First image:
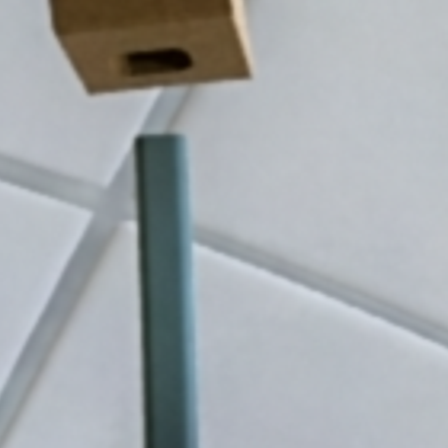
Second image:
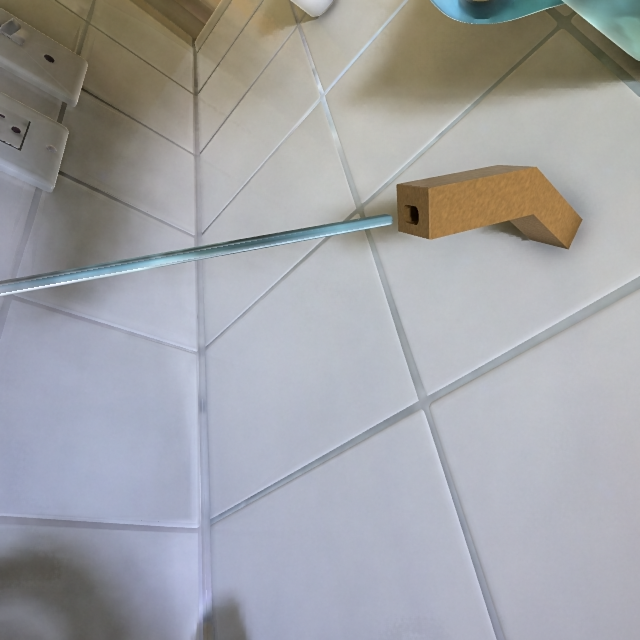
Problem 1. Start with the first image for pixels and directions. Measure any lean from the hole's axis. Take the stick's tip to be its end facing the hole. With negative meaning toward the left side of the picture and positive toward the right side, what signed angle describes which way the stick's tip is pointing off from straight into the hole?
+3.6°
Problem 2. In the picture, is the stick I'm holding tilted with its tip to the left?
No
